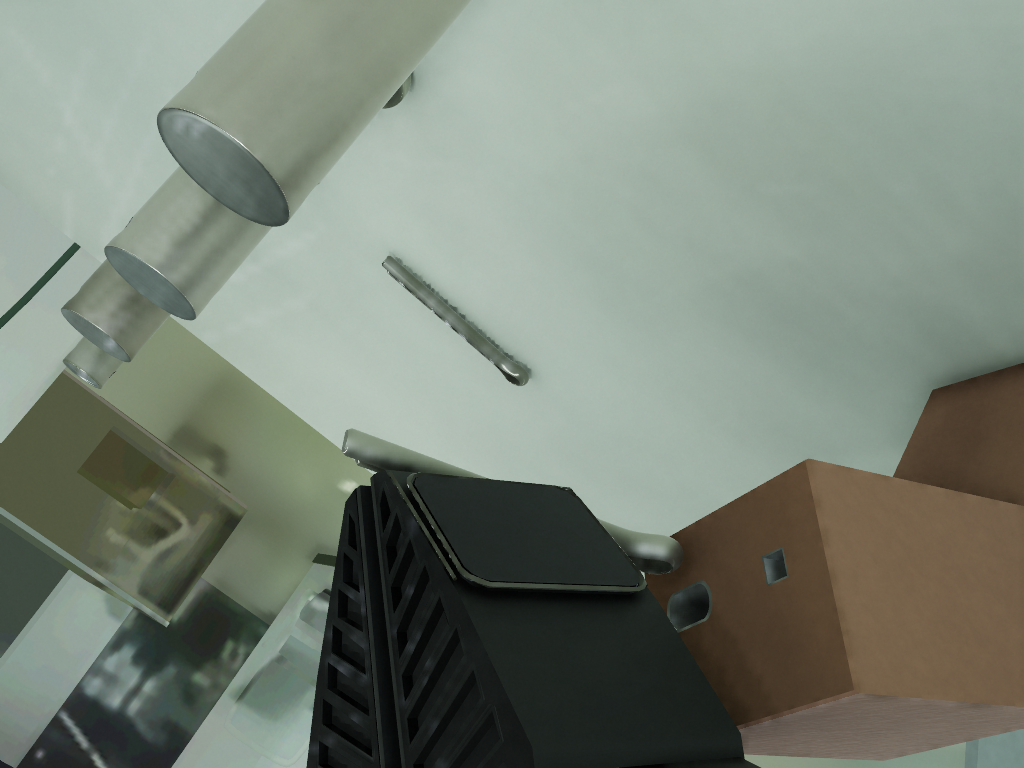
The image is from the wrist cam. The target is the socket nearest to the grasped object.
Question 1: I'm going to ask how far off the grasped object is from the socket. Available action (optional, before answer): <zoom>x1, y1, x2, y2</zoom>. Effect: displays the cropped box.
<zoom>570, 440, 820, 690</zoom>
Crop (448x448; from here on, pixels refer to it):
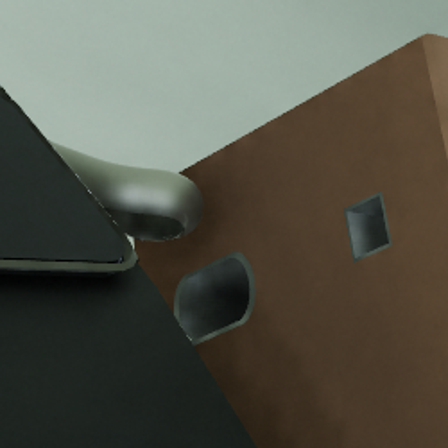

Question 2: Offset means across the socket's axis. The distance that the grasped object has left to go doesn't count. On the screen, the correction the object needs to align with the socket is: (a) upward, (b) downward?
(b) downward

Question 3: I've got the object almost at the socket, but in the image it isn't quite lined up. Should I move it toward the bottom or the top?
bottom

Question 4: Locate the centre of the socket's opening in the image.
(213, 298)

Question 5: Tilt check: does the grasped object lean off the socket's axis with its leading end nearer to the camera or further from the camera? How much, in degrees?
1° nearer

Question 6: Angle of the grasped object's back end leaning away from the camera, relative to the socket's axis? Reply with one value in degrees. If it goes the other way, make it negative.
1

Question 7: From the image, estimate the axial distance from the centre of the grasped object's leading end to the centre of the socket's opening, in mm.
2

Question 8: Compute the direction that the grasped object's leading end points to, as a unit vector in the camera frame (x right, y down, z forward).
[0.85, 0.35, 0.40]

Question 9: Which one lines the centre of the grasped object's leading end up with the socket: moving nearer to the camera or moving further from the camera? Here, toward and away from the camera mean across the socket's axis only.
nearer

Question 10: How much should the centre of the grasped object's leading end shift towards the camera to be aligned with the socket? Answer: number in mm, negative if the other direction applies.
1

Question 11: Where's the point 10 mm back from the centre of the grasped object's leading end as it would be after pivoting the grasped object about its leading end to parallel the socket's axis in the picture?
(90, 204)

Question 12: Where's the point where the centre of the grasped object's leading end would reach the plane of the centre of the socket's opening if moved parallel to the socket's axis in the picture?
(211, 222)

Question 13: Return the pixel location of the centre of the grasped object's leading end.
(192, 219)

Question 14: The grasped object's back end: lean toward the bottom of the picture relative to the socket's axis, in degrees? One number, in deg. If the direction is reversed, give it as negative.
-9
